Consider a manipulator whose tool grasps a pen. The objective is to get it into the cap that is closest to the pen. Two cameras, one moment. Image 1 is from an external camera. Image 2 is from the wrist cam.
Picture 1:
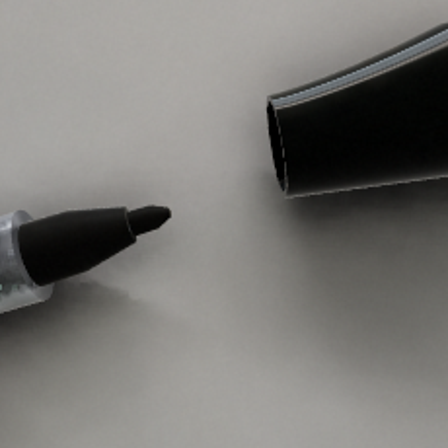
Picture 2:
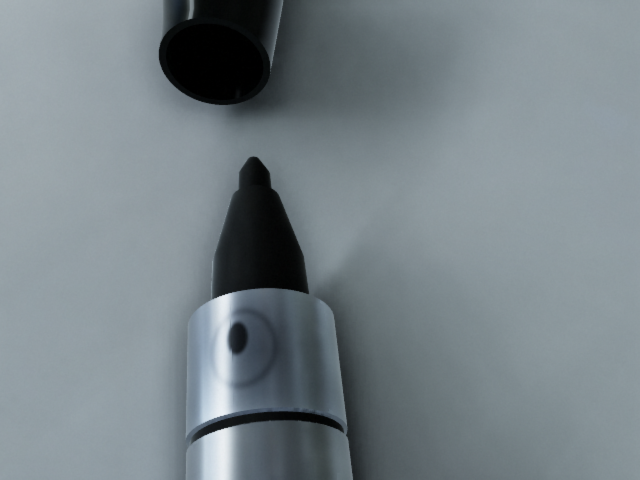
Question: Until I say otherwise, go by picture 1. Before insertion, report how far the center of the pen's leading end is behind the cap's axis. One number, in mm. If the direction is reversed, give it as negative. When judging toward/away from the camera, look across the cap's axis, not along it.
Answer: -1.9
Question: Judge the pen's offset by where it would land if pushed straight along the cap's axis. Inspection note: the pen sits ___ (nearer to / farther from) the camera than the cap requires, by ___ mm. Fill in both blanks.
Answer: Nearer to, 1.9 mm
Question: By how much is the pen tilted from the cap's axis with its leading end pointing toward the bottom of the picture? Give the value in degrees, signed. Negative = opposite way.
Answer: -7
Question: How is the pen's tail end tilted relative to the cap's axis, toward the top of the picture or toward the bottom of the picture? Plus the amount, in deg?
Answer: 7° down
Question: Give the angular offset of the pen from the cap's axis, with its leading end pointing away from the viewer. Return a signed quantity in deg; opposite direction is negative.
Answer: +2
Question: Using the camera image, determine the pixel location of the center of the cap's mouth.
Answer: (276, 147)
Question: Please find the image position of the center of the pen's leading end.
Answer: (171, 211)
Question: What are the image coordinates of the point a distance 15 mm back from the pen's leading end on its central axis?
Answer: (82, 239)
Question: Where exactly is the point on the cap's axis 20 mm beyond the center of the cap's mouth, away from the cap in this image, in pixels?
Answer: (147, 173)
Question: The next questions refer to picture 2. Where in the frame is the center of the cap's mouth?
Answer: (215, 63)
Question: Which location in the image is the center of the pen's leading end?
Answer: (253, 158)
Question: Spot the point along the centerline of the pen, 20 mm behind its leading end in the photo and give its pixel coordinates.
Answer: (260, 295)
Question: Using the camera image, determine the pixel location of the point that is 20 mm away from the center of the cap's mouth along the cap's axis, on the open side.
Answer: (195, 171)
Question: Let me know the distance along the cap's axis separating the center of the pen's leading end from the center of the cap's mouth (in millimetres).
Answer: 17.2
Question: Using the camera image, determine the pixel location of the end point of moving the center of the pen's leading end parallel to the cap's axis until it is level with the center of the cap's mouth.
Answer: (264, 68)
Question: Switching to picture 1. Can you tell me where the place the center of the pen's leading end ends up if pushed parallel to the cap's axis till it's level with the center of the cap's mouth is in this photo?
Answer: (285, 190)
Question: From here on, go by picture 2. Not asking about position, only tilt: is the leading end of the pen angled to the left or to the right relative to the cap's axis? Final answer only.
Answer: Left
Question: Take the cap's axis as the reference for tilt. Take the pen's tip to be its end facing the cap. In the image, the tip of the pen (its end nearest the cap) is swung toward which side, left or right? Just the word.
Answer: left
